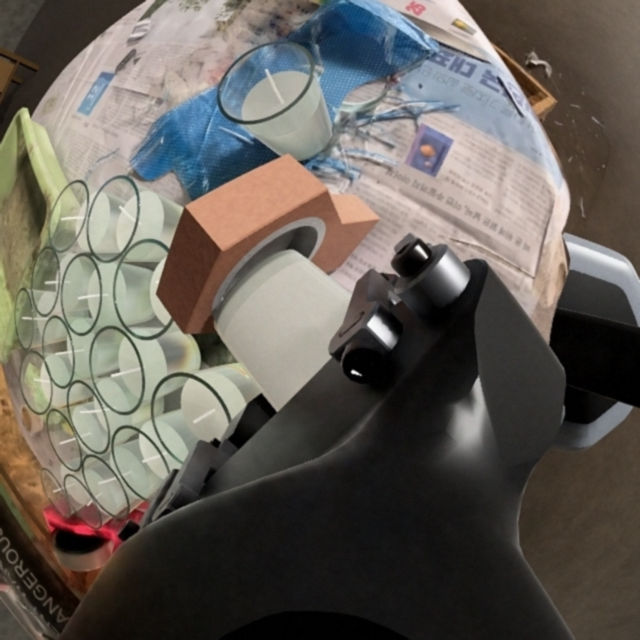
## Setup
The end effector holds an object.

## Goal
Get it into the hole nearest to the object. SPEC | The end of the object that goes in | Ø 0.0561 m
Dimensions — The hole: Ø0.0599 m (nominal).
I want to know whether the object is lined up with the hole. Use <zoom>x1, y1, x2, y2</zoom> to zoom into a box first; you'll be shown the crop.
<zoom>180, 180, 390, 390</zoom>
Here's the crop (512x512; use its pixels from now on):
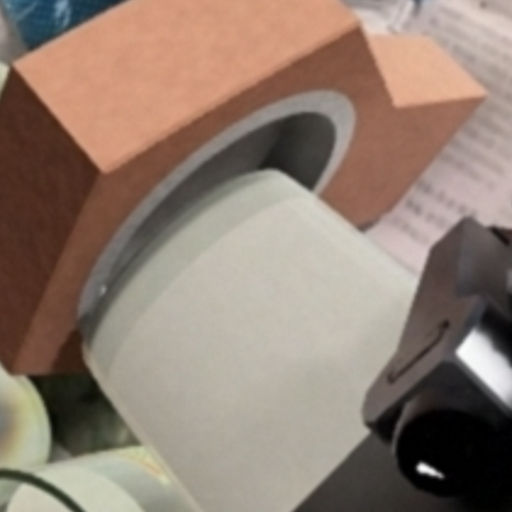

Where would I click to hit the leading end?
[184, 267]

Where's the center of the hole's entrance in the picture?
[223, 226]

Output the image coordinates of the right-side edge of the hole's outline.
[335, 129]

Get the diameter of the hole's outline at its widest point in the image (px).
303 px

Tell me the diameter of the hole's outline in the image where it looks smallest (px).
103 px

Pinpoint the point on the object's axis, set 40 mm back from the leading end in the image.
[327, 417]

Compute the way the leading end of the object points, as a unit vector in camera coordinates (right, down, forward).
[-0.69, -0.71, 0.12]

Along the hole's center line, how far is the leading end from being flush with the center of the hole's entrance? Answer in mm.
2.2 mm

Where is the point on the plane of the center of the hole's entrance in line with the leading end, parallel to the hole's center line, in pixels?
[177, 259]

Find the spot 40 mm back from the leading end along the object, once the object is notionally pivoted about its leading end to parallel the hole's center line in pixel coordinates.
[320, 422]

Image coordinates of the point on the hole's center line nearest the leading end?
[230, 234]

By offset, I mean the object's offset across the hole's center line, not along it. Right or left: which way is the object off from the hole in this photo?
It's off to the left.

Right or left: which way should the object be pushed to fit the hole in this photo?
It should be pushed to the right.

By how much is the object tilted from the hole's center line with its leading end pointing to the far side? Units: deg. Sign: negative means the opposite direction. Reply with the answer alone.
-1.2

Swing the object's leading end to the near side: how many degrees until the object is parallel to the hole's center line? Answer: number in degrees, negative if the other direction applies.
-1.2

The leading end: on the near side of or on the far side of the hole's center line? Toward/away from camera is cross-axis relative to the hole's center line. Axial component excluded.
Near side

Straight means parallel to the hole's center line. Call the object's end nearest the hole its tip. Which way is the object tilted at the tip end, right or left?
Left

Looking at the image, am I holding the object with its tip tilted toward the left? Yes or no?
Yes
